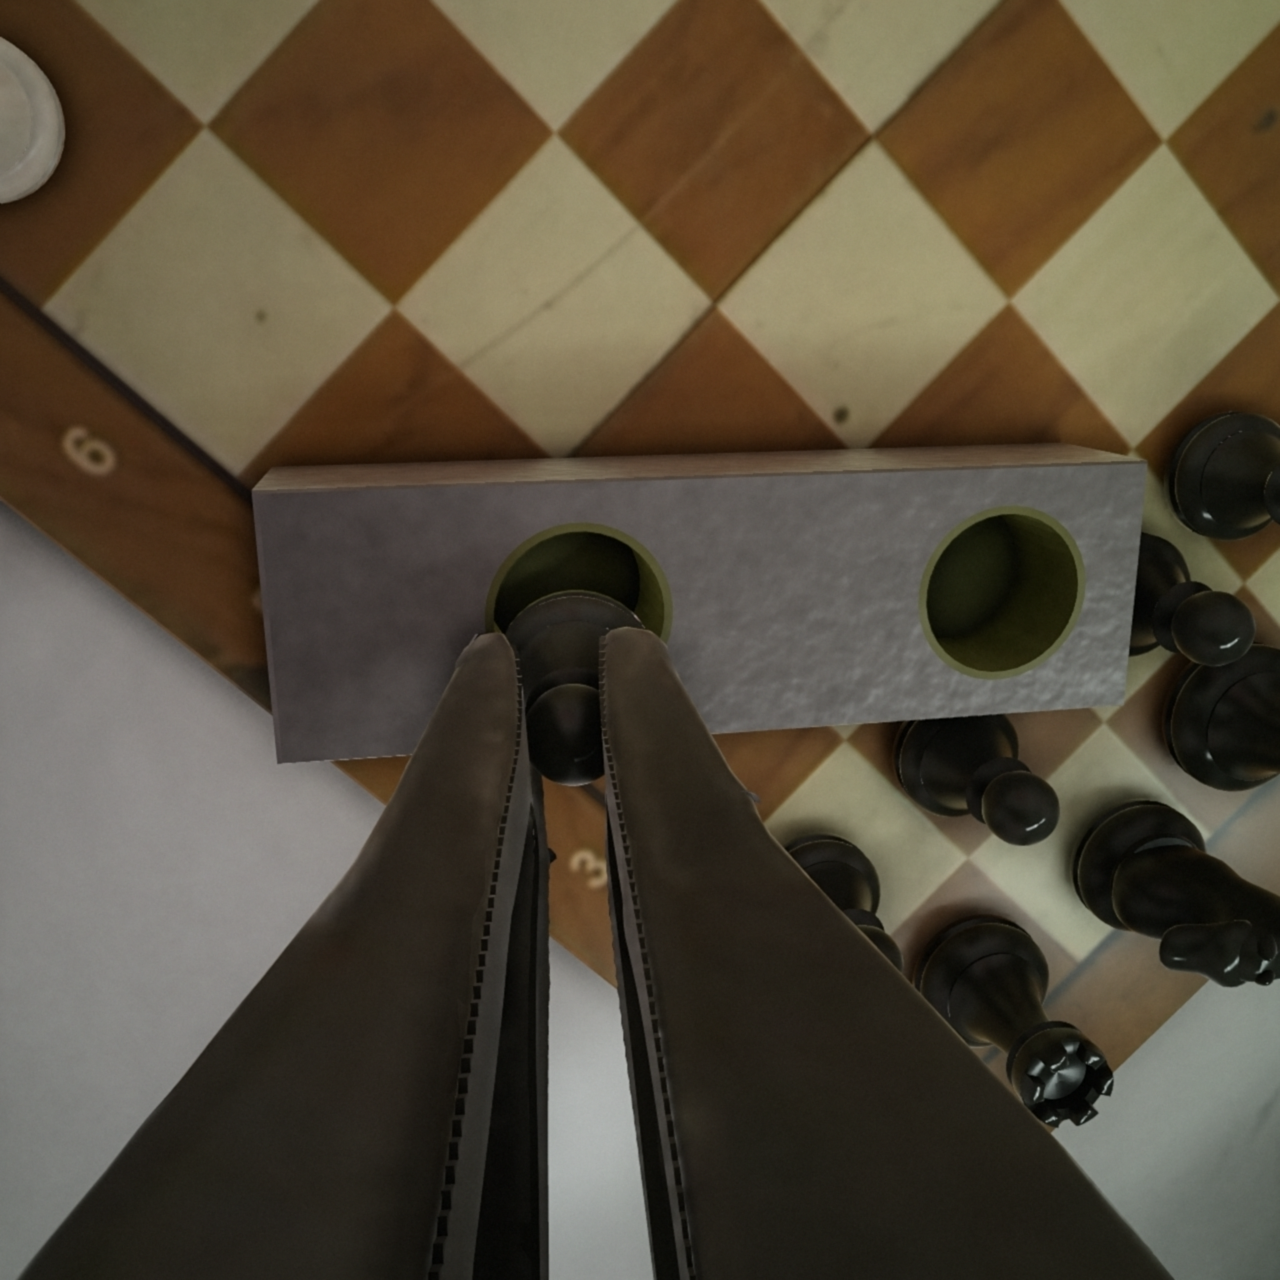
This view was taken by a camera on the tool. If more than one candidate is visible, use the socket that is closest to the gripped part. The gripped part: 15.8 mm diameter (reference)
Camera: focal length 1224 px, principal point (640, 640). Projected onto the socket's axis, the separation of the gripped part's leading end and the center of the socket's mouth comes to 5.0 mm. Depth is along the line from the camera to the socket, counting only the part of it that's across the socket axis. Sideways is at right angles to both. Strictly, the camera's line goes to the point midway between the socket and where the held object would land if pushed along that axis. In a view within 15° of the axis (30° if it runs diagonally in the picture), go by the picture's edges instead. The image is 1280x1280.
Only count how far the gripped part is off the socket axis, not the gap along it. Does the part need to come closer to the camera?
Yes.

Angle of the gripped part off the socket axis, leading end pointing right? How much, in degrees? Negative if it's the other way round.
7.7

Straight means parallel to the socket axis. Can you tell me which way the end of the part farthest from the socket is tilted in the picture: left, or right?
Left
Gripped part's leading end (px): (576, 665)
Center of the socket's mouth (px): (580, 616)
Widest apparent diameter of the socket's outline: 172 px
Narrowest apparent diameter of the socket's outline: 164 px
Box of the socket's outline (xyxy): [494, 531, 664, 697]
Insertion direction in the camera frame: [-0.18, -0.26, 0.95]
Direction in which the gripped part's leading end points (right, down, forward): [-0.03, -0.27, 0.96]
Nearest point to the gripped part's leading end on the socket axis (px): (586, 628)
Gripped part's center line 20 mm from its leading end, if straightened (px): (607, 731)
